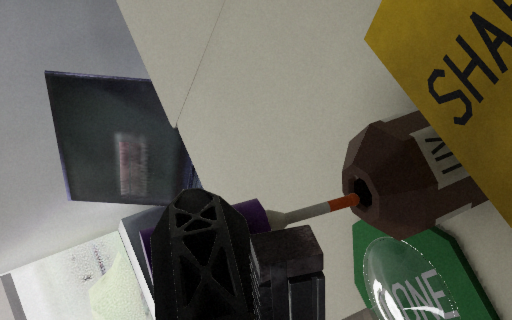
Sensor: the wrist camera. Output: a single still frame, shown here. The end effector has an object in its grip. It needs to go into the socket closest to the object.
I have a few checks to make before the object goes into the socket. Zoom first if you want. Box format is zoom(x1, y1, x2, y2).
zoom(280, 90, 440, 250)
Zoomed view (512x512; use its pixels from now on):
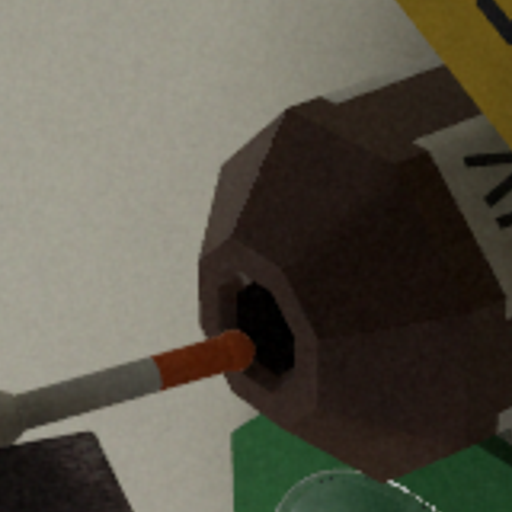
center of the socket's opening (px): x=255, y=332
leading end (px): x=252, y=345
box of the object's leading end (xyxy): [243, 327, 261, 364]
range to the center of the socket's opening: 22.2 cm
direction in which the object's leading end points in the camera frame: [0.94, -0.24, 0.25]
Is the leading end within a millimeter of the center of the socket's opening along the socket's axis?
no
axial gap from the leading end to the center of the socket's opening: 7.5 mm
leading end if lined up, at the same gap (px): x=204, y=354
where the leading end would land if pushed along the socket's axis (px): x=305, y=323
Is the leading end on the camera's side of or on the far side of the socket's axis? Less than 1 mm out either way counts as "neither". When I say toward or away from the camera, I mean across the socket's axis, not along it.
camera's side
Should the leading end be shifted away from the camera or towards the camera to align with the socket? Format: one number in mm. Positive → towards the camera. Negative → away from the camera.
-10.6
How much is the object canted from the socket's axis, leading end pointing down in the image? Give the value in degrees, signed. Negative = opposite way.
6.3
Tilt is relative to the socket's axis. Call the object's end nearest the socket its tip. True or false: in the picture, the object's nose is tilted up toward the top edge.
False
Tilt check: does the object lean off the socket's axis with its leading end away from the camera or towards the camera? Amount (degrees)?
7.7° towards
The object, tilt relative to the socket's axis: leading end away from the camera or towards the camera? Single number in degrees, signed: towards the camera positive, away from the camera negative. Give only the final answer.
7.7
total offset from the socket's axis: 10.6 mm
